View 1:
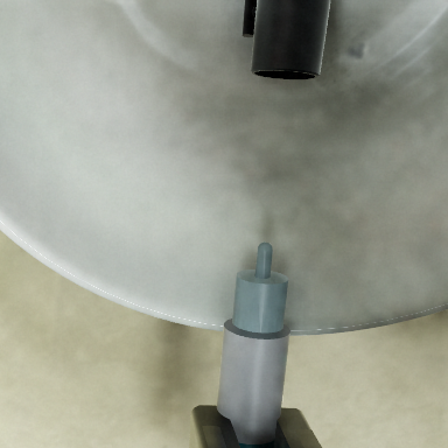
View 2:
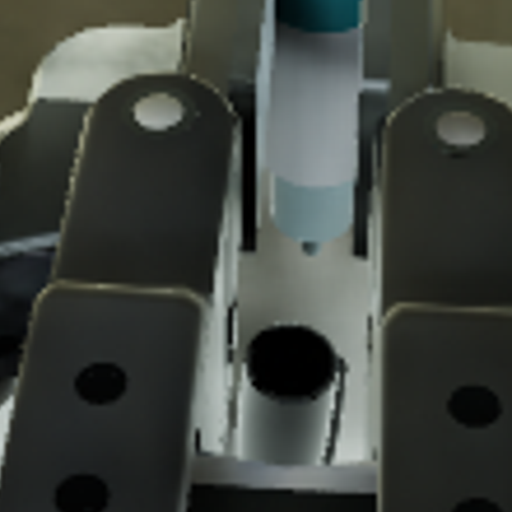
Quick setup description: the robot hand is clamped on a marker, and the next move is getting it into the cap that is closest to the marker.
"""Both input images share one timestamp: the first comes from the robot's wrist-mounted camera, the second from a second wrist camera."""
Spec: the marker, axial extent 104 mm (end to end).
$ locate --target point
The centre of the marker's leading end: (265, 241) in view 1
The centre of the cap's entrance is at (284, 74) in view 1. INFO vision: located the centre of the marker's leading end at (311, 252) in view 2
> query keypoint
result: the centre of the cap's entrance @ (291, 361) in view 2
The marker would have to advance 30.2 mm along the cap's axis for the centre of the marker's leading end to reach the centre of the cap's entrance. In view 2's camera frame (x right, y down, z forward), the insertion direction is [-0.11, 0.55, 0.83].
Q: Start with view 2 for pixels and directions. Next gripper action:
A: Swing the marker's rear end 4° right and 9° closer to the camera, pivoting on its leading end. Shift the marker 0.0007 m left and 0.0030 m farther from the camera. Then slide it straight in.
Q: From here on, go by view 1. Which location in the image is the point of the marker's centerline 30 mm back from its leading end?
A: (250, 392)
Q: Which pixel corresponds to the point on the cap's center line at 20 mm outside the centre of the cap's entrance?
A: (271, 185)
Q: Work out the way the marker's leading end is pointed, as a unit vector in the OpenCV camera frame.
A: [0.03, -0.96, -0.29]
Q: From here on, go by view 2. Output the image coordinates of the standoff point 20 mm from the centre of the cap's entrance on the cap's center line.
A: (302, 278)
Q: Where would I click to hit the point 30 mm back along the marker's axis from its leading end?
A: (319, 54)
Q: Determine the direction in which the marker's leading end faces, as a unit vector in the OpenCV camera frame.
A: [-0.06, 0.68, 0.73]
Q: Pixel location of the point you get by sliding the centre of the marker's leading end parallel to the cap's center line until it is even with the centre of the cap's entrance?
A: (294, 382)
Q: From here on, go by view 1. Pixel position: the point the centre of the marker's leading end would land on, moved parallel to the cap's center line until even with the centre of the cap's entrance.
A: (285, 72)
